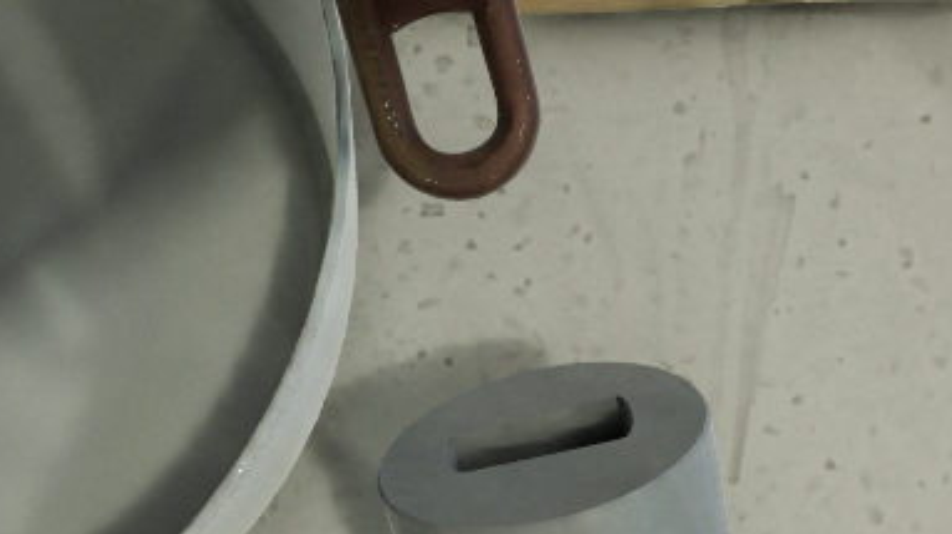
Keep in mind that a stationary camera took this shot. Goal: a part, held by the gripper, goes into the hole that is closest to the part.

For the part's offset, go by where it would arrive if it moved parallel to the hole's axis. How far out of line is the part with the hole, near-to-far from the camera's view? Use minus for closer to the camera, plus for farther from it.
-2.3 mm

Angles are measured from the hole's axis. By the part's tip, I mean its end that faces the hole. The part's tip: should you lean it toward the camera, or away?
away

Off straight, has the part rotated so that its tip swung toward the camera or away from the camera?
Toward the camera
